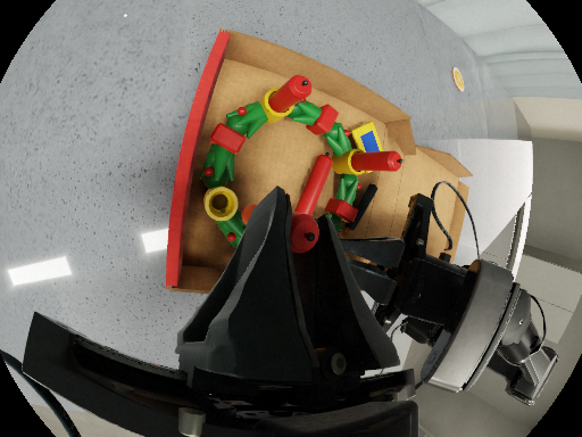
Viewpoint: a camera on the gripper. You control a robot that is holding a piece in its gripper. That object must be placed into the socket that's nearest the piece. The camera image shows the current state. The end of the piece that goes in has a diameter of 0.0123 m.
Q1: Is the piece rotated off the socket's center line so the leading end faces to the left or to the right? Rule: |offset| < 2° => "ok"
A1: Left
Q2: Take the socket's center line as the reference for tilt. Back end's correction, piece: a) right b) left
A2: b
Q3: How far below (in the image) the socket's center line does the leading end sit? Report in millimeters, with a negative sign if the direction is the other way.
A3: 7.9
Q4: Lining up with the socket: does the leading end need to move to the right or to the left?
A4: Left
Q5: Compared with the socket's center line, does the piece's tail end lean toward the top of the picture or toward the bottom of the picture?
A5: Up
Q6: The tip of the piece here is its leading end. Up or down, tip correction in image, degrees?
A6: Up 3°
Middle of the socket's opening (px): x=221, y=204
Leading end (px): x=249, y=213
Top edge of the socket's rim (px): x=221, y=190
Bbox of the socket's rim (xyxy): [208, 191, 234, 217]
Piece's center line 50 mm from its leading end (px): x=276, y=224
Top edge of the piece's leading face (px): x=248, y=205
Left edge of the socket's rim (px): x=208, y=205
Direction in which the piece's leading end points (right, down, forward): [-0.45, -0.12, 0.88]
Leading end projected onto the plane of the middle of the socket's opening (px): x=248, y=213
